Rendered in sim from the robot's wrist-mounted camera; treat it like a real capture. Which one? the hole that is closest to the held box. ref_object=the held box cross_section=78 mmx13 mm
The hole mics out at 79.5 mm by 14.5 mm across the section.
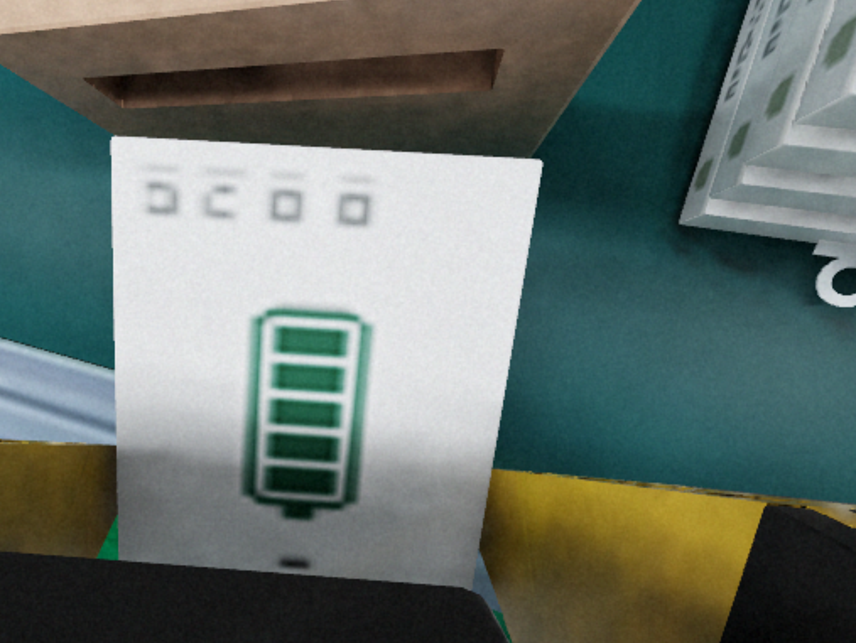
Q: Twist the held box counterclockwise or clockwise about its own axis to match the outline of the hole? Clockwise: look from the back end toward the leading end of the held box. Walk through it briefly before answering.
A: Across its leading end, its midline runs from (122, 143) to (528, 166)
Matched to the hole, that would run from (143, 155) to (546, 154)
So it's rolled about 13° clockwise
Final answer: Counterclockwise
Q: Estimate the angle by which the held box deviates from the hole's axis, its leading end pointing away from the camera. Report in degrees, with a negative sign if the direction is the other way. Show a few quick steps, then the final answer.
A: If it were straight, the held box would be seen about 72° from end-on
It's seen about 78° from end-on
Its back end leans 78 - 72 = 6° away from the camera, so its leading end points toward the camera
Final answer: -6
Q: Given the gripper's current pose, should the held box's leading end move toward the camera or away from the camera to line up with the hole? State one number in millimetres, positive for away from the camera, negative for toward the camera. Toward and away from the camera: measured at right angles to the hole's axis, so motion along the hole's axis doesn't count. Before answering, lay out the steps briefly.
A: Leading end at (323, 155), hole at (279, 84)
Gap along the axis ≈ 13.8 mm
Pushed straight in, it lands at (328, 78)
Its miss has a component of 8.9 px toward the camera
Scale that way ≈ 2.53 px/mm
Offset = 8.9 / 2.53 = 3.5 mm
Final answer: +3.5
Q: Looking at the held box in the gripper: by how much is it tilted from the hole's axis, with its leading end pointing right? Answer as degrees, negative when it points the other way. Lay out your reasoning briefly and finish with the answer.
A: Leading end at (323, 155)
50 mm back along its center line: (305, 404)
If it were straight, that would be at (304, 409)
The difference has a component of 1.3 px right
At about 4.75 px/mm, that's 1.3 / 4.75 = 0.3 mm
Its back end leans asin(0.3 / 50) = 0° that way
Final answer: 0
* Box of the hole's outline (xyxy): [81, 48, 505, 108]
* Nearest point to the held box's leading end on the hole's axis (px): (275, 157)
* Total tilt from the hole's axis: 5°
